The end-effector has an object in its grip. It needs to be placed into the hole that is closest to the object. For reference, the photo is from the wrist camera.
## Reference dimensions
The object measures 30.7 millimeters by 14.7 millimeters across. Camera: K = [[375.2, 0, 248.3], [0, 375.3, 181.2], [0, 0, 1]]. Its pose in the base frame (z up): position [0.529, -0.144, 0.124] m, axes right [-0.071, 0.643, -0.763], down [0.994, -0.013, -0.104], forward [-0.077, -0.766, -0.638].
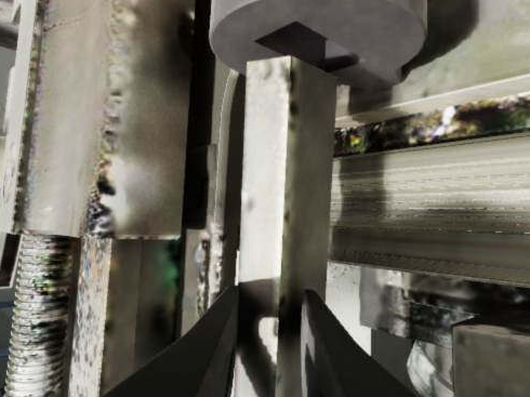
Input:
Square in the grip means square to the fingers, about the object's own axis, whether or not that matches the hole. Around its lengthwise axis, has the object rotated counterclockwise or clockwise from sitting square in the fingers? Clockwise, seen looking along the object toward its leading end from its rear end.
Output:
counterclockwise
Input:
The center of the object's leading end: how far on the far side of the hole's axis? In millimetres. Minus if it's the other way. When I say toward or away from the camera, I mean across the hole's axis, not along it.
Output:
+2.1
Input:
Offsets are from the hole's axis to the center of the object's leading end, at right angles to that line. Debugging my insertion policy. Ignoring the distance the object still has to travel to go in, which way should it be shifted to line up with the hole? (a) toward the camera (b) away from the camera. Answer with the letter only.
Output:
a
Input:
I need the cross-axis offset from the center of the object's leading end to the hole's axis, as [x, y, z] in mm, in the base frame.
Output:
[-0.1, 5.0, -1.7]
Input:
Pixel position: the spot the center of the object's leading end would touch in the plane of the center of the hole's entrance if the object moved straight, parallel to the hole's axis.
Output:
[296, 54]
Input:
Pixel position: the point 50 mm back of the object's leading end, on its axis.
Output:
[287, 232]
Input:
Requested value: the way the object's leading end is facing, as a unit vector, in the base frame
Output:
[-0.99, 0.09, 0.12]
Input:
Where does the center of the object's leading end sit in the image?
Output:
[295, 69]
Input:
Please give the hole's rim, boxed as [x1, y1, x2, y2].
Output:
[253, 20, 367, 74]
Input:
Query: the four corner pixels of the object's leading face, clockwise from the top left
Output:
[245, 61], [291, 54], [338, 77], [298, 81]
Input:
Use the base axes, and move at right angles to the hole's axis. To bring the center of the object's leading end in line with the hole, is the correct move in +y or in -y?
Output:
+y
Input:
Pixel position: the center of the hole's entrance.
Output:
[312, 51]
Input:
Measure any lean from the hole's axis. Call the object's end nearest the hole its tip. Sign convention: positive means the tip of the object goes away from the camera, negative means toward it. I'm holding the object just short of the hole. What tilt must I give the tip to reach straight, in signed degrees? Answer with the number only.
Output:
9
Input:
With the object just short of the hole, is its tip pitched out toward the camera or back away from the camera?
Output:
Out toward the camera
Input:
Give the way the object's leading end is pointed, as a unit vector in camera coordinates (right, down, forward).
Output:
[0.04, -1.00, -0.07]
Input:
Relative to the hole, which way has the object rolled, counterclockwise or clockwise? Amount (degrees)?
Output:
clockwise, 14°
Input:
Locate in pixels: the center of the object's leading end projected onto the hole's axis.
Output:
[311, 67]
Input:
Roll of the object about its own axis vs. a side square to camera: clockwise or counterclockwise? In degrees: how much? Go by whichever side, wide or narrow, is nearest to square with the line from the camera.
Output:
counterclockwise, 30°
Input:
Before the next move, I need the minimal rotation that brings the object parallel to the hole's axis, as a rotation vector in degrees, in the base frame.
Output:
[0, -7, 6]
